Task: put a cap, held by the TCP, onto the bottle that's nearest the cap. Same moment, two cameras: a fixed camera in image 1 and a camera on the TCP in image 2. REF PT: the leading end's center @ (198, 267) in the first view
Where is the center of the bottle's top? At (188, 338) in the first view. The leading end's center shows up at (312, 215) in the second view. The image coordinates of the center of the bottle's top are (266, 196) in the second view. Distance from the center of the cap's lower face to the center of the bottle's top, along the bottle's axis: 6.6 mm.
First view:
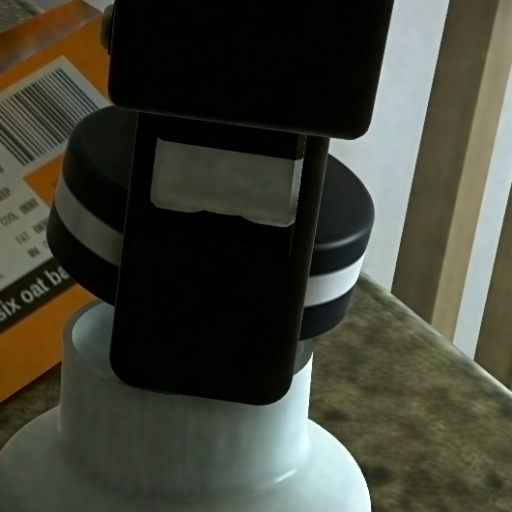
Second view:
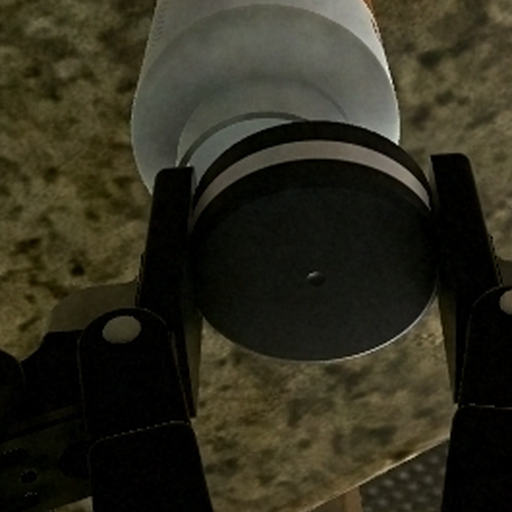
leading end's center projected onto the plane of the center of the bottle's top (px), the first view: (196, 314)
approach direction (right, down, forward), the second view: [-0.05, -0.41, 0.91]
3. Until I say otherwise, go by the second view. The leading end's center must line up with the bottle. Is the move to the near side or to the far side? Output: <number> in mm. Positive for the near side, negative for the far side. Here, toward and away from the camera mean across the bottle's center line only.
0.3
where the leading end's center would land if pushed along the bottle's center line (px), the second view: (311, 195)
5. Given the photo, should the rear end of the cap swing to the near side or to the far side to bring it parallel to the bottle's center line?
near side
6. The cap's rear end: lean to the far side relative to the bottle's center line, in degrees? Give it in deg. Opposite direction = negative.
11
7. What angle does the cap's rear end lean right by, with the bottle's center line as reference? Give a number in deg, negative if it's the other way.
-1
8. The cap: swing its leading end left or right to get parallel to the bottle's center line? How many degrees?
1° left
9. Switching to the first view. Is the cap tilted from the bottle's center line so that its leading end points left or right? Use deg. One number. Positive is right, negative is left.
-11
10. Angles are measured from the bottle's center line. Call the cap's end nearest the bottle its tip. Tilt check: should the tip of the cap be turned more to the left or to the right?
right
